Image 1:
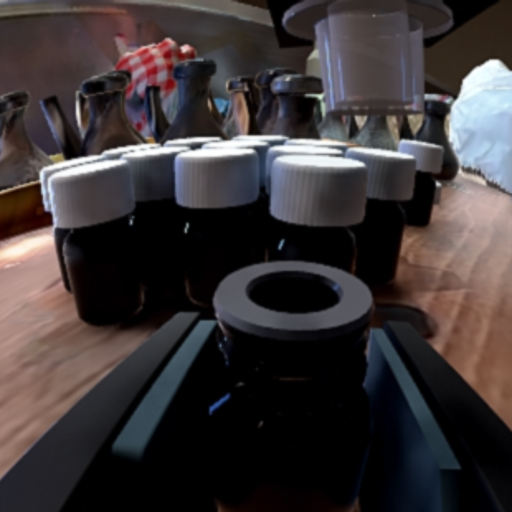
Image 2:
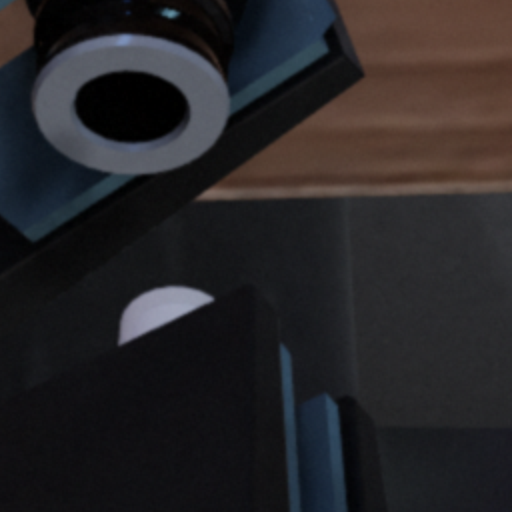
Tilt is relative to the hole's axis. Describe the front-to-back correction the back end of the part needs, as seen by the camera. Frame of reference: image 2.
Leaning away from the camera
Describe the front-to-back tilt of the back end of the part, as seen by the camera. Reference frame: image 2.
Leaning toward the camera
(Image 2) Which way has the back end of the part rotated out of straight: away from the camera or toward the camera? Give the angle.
Toward the camera, 9°
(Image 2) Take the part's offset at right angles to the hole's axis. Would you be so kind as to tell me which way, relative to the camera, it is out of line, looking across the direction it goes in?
Away from the camera
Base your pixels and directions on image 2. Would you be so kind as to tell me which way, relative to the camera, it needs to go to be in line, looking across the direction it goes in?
Toward the camera
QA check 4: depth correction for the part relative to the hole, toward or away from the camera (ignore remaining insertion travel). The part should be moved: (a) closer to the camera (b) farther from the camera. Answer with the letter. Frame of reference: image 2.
a
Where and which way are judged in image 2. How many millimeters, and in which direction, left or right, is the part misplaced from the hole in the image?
5 mm, right
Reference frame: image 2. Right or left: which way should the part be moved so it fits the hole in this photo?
left
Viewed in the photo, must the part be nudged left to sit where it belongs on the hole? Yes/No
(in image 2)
Yes
